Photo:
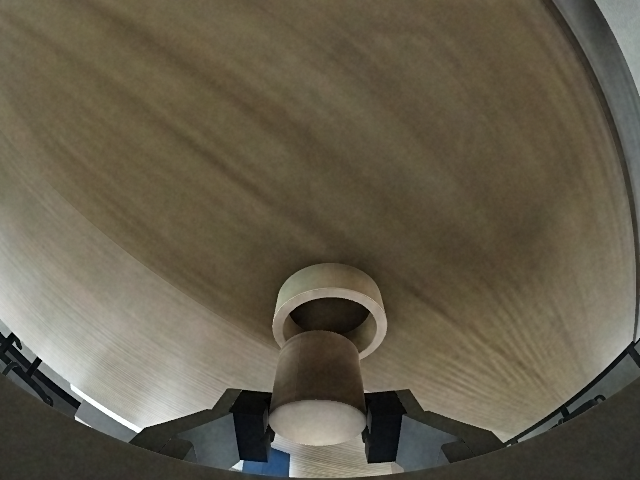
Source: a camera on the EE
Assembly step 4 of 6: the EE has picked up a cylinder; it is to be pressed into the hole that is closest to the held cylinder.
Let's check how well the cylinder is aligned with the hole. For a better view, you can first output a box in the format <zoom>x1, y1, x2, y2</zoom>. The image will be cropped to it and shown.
<zoom>220, 240, 460, 480</zoom>
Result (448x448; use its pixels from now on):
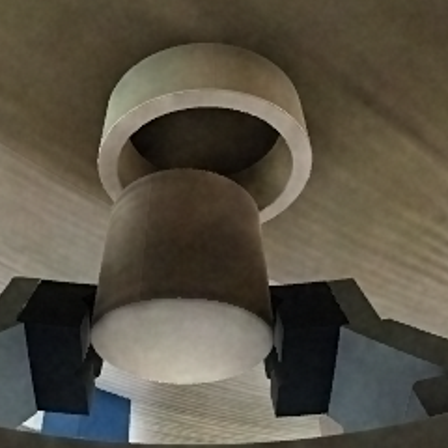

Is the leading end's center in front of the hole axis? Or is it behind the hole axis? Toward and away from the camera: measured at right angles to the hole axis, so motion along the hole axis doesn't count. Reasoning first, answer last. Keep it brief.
Leading end at (184, 221), hole at (205, 174)
Gap along the axis ≈ 3.1 mm
Pushed straight in, it lands at (185, 209)
Its miss has a component of 35.5 px away from the viewer
Scale that way ≈ 3.32 px/mm
Offset = 35.5 / 3.32 = 10.7 mm
So: Behind

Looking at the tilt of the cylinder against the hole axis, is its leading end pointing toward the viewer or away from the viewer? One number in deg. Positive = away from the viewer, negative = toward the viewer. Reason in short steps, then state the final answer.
Leading end at (184, 221)
20 mm back along its center line: (183, 303)
If it were straight, that would be at (183, 309)
The difference has a component of 5.4 px toward the viewer
At about 2.66 px/mm, that's 5.4 / 2.66 = 2.0 mm
Its rear end leans asin(2.0 / 20) = 6° that way, so its leading end points away from the viewer
So: 6

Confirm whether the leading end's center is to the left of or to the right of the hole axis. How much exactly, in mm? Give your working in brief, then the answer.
Leading end at (184, 221), hole at (205, 174)
Gap along the axis ≈ 3.1 mm
Pushed straight in, it lands at (185, 209)
Its miss has a component of 20.6 px to the left
Scale that way ≈ 5.19 px/mm
Offset = 20.6 / 5.19 = 4.0 mm
So: Left, 4.0 mm

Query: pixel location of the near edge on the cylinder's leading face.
(183, 166)
